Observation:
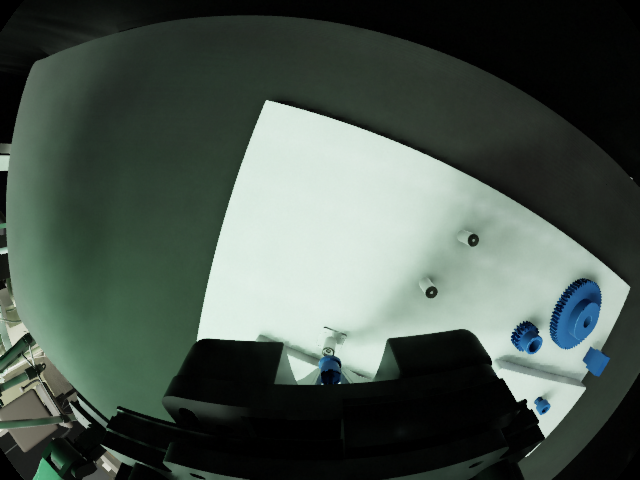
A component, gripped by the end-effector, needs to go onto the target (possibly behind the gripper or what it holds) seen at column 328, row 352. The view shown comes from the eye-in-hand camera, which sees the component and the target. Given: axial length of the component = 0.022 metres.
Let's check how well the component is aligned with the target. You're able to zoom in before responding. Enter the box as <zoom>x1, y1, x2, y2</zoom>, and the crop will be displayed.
<zoom>290, 310, 390, 410</zoom>
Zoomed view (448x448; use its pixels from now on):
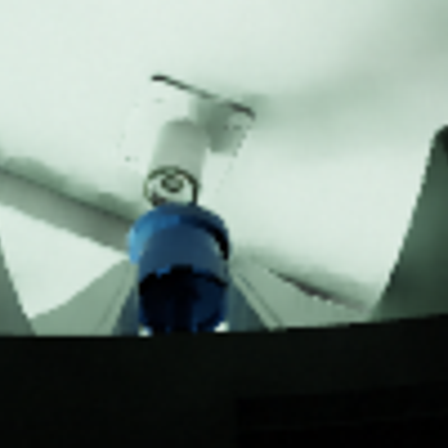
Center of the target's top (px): (170, 191)
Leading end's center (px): (179, 239)
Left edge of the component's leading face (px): (129, 233)
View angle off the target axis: 34 degrees
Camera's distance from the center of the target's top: 17.8 cm
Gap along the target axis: 7 mm
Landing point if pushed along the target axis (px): (185, 214)

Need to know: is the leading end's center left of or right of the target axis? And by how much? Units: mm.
Right, 3 mm

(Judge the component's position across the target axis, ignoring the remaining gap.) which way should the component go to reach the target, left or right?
left

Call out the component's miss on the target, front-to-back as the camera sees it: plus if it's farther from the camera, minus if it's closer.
+4 mm

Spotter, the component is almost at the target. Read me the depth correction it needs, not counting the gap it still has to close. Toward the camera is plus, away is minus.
+4 mm

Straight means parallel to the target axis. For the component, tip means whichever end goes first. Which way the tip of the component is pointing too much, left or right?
It points too much to the left.
